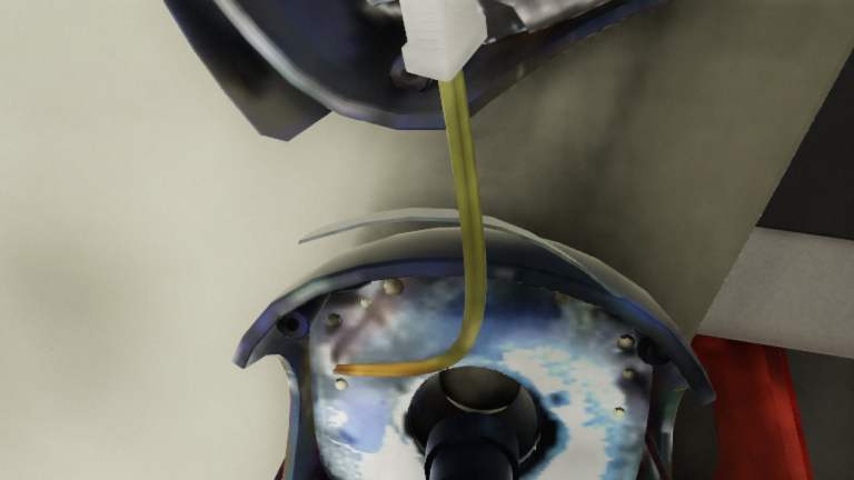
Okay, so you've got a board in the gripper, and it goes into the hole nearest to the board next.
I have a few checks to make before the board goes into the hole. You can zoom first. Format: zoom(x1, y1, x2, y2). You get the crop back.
zoom(300, 200, 580, 480)
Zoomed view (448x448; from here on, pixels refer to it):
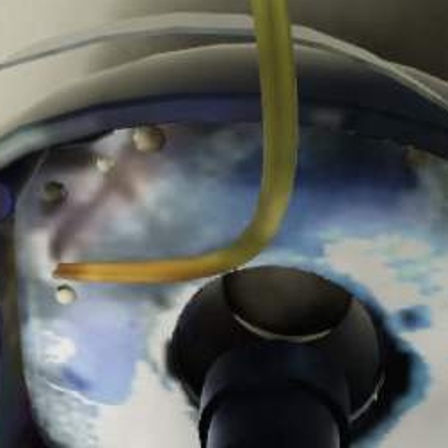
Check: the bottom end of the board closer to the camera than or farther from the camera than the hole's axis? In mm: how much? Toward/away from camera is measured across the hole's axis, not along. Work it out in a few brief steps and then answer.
Leading end at (275, 394), hole at (277, 357)
Gap along the axis ≈ 3.2 mm
Pushed straight in, it lands at (278, 376)
Its miss has a component of 18.4 px farther from the camera
Scale that way ≈ 7.25 px/mm
Offset = 18.4 / 7.25 = 2.5 mm
Answer: farther, 2.5 mm
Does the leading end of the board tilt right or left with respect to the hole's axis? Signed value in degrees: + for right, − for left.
-4
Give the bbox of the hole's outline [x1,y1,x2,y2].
[173, 266, 384, 442]
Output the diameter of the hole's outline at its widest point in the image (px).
212 px
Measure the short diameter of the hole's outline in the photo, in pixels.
172 px
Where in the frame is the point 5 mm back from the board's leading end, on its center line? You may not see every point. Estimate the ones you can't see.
(274, 426)
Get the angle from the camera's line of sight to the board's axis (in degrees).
41°
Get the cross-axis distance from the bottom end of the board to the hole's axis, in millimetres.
2.6 mm
